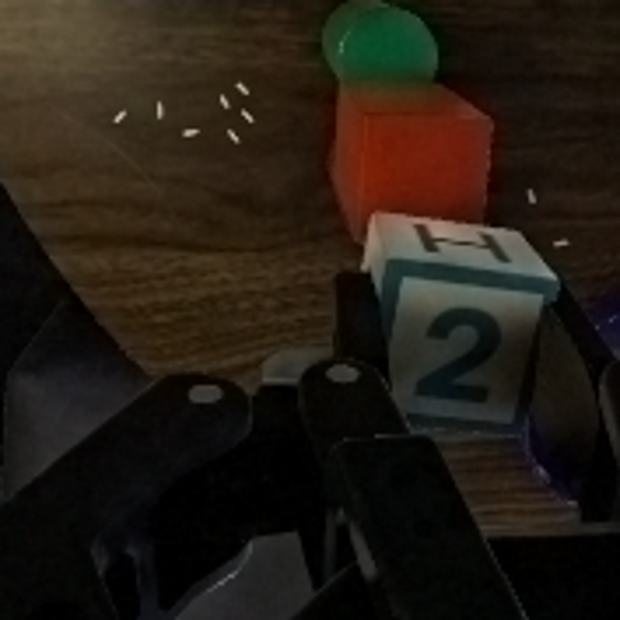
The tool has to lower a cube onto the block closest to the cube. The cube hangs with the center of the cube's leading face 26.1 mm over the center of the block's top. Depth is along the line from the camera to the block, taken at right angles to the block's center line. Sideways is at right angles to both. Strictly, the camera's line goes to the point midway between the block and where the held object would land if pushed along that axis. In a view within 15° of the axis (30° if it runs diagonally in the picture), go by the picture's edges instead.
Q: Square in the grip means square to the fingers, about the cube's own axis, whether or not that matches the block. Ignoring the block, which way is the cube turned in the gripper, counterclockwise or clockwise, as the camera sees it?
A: It's turned clockwise in the gripper.
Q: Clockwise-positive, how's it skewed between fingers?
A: +6°
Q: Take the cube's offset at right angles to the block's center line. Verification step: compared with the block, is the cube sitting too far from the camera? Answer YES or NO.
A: YES
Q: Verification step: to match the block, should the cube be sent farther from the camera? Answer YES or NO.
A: NO
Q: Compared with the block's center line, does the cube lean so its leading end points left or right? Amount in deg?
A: right, 1°
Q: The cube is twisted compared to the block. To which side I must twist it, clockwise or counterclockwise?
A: Counterclockwise
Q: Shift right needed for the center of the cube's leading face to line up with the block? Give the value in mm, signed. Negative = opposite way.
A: +11
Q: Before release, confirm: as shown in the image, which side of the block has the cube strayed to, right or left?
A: Left
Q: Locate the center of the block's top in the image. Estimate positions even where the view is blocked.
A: (424,180)
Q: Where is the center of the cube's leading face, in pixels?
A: (433,292)
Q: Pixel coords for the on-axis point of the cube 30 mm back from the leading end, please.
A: (458,352)
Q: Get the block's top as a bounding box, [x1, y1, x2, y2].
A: [354, 111, 495, 246]
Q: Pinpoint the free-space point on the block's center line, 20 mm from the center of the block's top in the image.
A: (441,204)
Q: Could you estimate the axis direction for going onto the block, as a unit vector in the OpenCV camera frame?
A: [-0.05, -0.29, 0.96]
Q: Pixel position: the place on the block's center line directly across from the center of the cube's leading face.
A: (447,212)
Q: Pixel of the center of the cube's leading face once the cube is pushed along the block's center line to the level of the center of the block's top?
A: (412,251)
